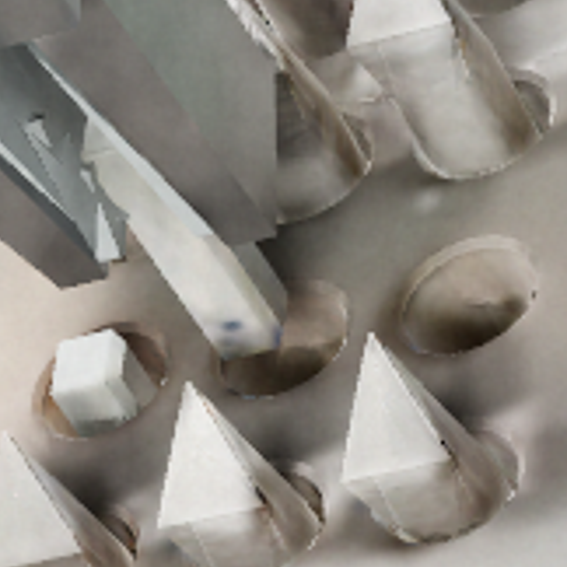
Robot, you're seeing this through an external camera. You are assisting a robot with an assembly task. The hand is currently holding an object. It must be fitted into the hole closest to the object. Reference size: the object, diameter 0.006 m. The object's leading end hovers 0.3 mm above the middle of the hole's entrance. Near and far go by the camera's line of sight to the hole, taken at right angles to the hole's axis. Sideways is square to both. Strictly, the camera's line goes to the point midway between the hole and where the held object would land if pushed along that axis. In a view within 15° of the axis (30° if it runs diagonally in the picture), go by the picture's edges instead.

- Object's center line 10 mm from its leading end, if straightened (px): (209, 247)
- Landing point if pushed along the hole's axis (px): (260, 328)
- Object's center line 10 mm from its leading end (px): (208, 252)
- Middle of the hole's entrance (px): (280, 338)

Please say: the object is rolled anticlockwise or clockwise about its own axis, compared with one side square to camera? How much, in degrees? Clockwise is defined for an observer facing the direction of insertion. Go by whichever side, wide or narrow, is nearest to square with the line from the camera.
Clockwise, 30°

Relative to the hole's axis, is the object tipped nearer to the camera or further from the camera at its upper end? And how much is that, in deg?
Nearer, 2°

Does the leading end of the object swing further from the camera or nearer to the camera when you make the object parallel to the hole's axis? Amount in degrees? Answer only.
Nearer, 2°

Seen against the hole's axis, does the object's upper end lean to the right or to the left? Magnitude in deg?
Left, 2°

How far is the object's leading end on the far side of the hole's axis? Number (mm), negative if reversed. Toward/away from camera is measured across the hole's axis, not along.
2.5

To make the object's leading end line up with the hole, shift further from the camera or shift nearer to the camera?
Nearer
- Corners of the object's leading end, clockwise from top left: (230, 306), (294, 292), (288, 346), (223, 360)
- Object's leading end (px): (259, 326)
